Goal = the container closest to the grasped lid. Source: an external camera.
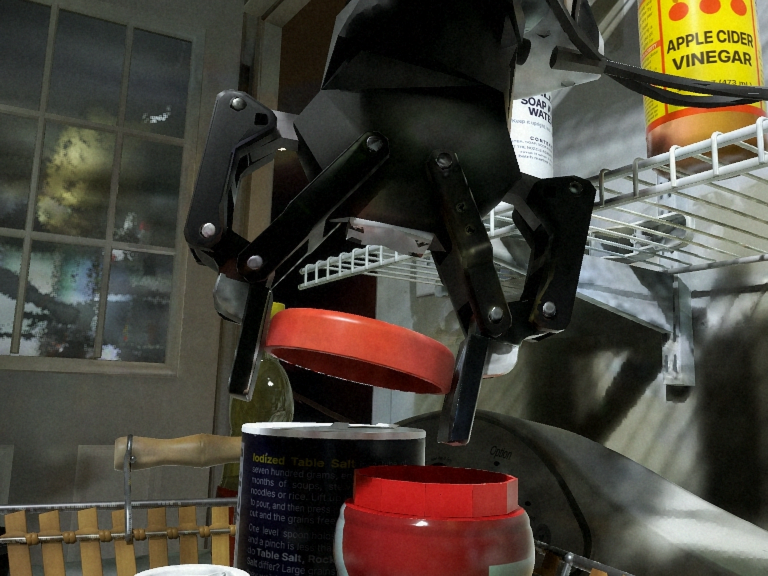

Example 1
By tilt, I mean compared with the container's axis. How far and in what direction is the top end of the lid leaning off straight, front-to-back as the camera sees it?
5° away from the camera
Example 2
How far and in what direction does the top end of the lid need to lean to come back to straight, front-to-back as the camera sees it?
5° toward the camera
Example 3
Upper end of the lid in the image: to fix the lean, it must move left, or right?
left
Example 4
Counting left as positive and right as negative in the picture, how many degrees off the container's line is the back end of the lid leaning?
-11°
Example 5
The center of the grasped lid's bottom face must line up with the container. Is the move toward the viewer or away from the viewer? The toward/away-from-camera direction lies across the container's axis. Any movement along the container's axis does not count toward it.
away
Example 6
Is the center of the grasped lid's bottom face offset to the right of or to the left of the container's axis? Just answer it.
left
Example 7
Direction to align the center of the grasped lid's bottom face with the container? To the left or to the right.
right
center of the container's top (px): (434, 473)
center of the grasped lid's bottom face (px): (355, 372)
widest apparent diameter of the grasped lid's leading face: 191 px
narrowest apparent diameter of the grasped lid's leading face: 22 px
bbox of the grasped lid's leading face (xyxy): [263, 346, 449, 395]
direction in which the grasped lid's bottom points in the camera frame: [-0.22, 0.94, -0.24]
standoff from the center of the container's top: 34.3 mm
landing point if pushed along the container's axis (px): (351, 475)
